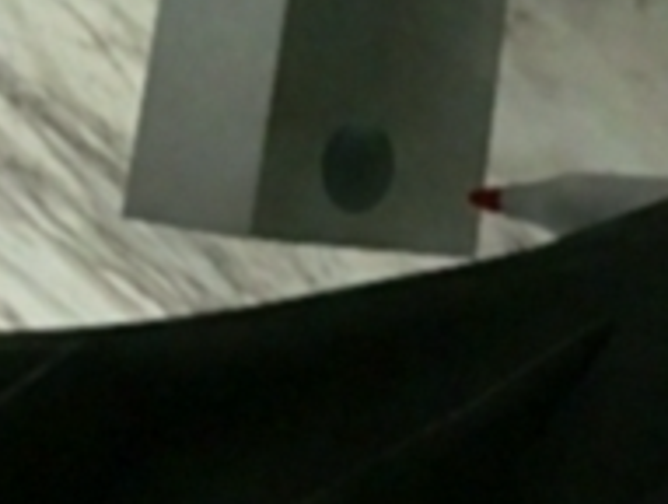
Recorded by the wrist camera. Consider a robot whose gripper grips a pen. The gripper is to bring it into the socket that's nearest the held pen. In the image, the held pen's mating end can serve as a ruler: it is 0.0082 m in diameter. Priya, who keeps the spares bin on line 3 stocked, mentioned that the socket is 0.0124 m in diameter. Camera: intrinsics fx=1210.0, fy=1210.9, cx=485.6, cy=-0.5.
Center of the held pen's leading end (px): (470, 197)
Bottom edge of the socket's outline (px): (353, 214)
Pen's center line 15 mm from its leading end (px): (561, 205)
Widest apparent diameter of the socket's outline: 96 px
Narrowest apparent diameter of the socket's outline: 72 px
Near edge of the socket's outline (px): (321, 162)
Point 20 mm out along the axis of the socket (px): (466, 176)
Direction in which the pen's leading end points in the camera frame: [-0.72, 0.05, 0.69]

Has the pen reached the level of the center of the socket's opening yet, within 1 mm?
No
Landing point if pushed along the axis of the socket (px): (390, 189)
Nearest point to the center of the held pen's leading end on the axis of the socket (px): (438, 174)

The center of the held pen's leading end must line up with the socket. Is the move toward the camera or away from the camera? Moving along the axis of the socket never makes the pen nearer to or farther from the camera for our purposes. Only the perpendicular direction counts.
Toward

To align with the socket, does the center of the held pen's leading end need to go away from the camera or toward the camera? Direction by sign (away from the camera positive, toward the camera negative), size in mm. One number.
-6

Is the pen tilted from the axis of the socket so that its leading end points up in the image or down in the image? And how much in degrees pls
1.0 degrees down
